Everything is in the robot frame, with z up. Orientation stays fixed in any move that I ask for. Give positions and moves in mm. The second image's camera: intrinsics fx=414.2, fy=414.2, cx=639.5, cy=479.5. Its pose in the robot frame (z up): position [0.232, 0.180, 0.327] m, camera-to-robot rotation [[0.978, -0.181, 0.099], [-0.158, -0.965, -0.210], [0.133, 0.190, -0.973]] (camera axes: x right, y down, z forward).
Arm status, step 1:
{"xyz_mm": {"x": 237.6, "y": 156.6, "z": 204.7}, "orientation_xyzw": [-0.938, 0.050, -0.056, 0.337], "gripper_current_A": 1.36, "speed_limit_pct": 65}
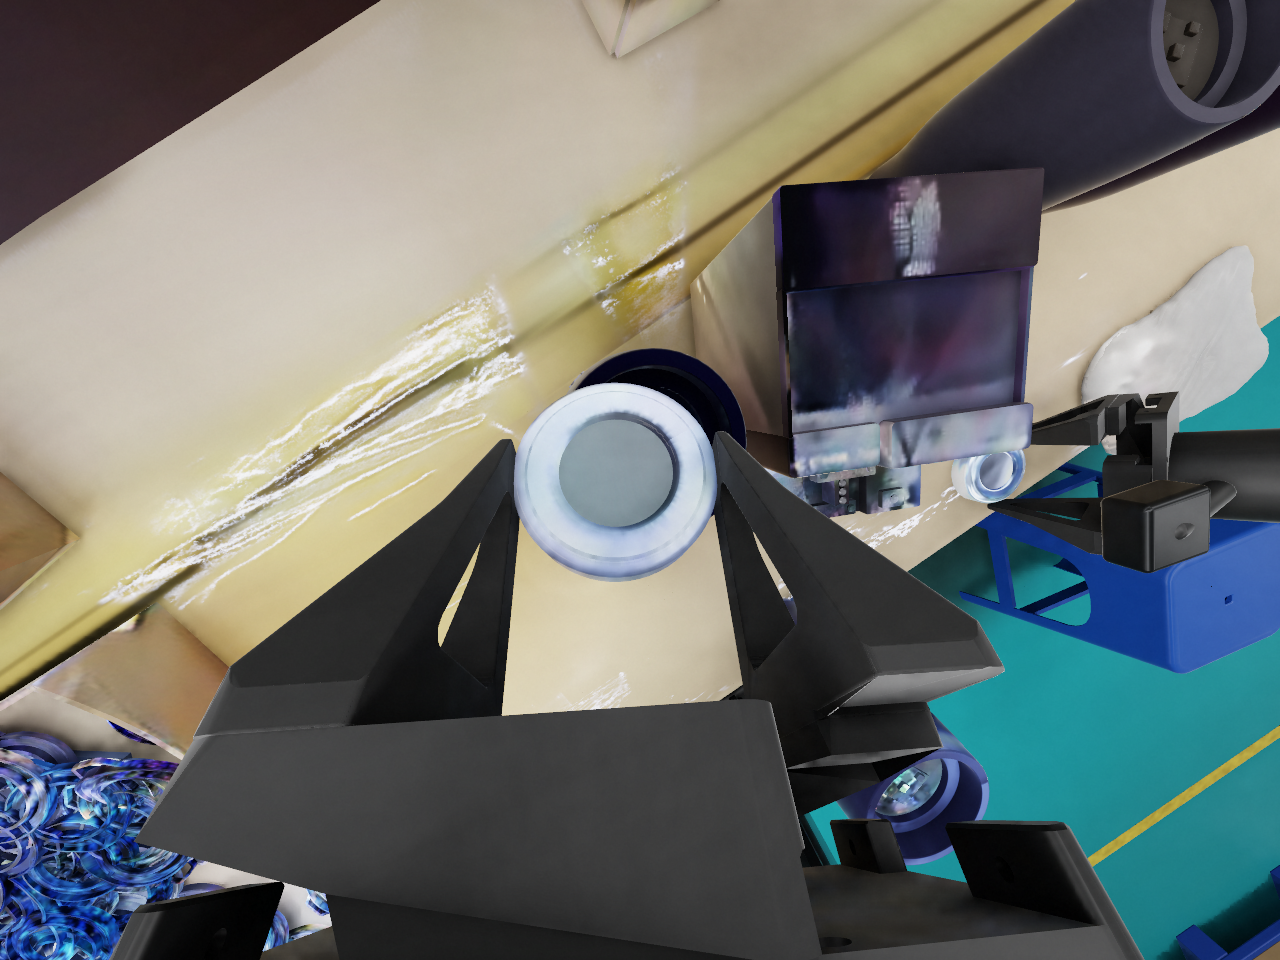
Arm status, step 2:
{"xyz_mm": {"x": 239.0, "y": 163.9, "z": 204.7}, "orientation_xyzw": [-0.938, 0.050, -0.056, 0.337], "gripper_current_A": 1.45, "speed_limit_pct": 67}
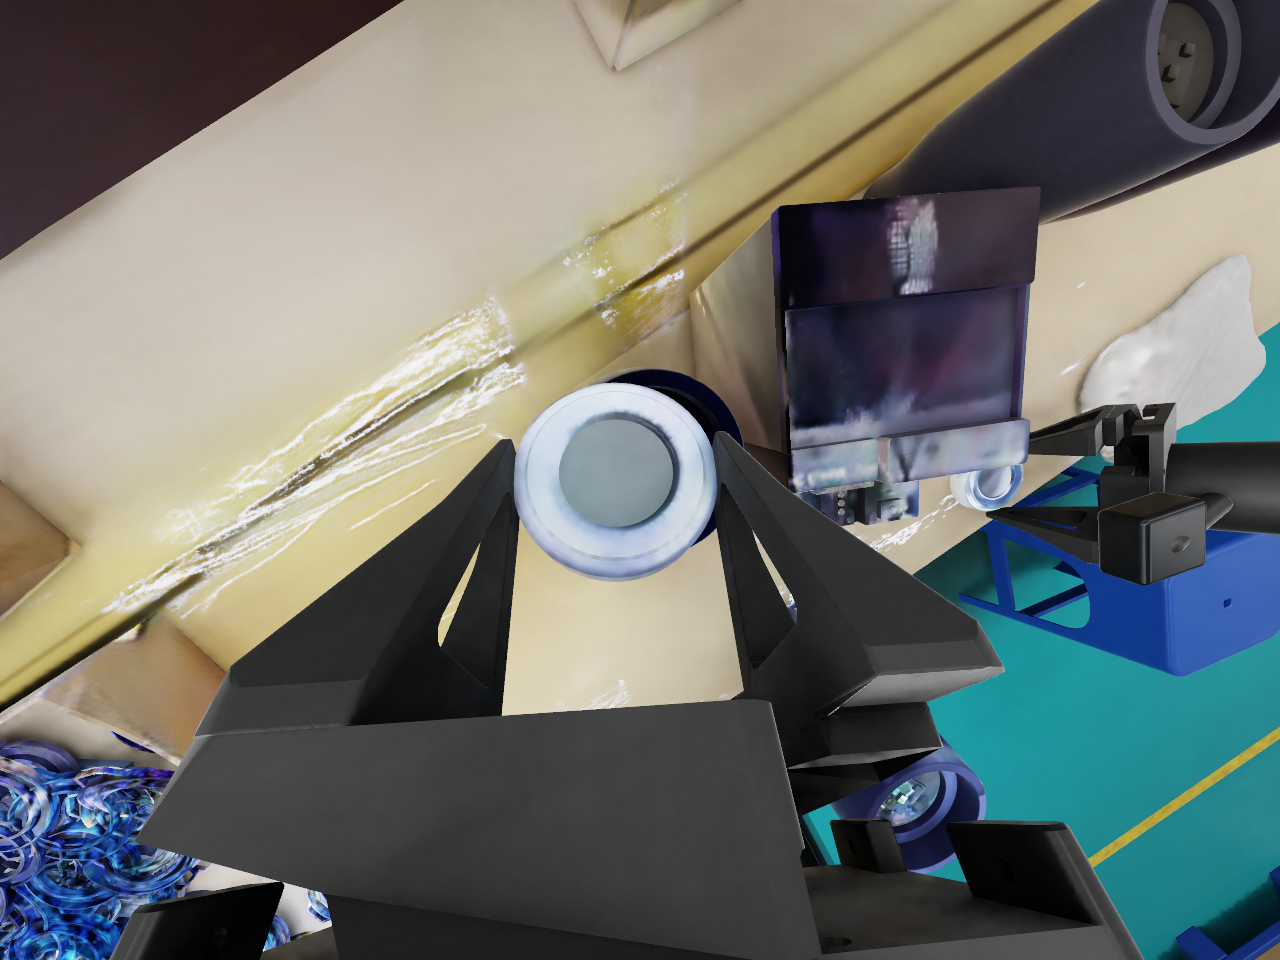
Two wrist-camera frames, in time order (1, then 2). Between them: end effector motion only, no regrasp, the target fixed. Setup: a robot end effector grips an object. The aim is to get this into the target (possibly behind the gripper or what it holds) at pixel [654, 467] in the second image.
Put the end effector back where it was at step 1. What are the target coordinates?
{"x": 237.6, "y": 156.6, "z": 204.7}

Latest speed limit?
67%
